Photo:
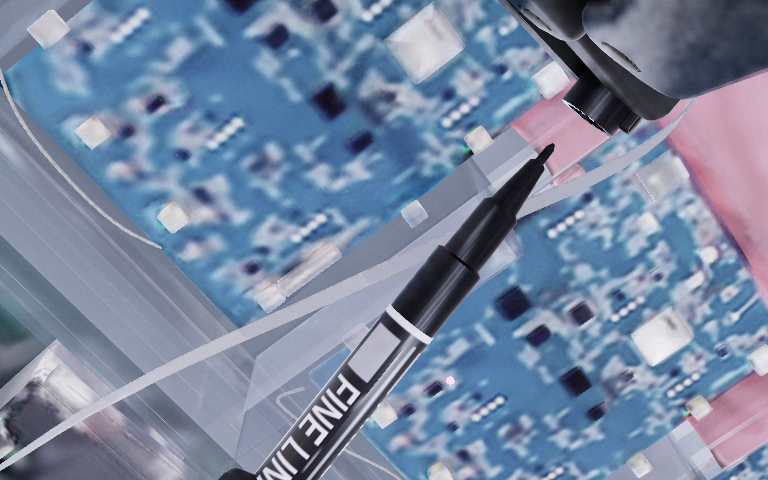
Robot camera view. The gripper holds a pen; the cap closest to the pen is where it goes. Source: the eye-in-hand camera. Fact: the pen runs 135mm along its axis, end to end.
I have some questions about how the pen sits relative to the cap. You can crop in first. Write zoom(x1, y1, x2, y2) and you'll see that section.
zoom(380, 60, 640, 320)
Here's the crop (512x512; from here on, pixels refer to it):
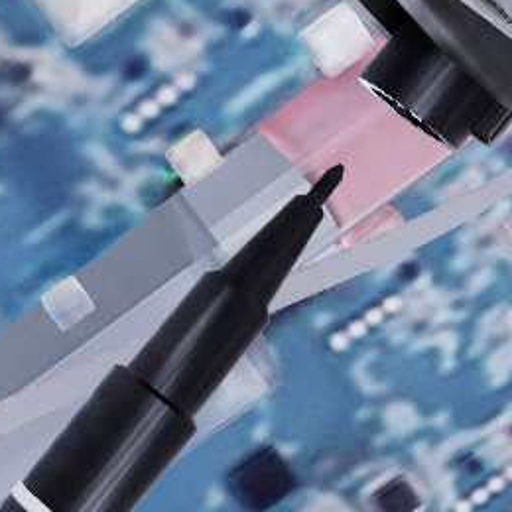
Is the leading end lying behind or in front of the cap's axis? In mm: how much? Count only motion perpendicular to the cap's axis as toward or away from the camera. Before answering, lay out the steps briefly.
Leading end at [342, 165], cap at [407, 114]
Gap along the axis ≈ 7.0 mm
Pushed straight in, it lands at [393, 103]
Its miss has a component of 0.2 px away from the viewer
Scale that way ≈ 1.03 px/mm
Offset = 0.2 / 1.03 = 0.2 mm
Answer: 0.2 mm behind
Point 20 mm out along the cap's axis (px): [262, 290]
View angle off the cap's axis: 85°
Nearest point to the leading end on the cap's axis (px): [356, 176]
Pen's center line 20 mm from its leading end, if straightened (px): [200, 338]
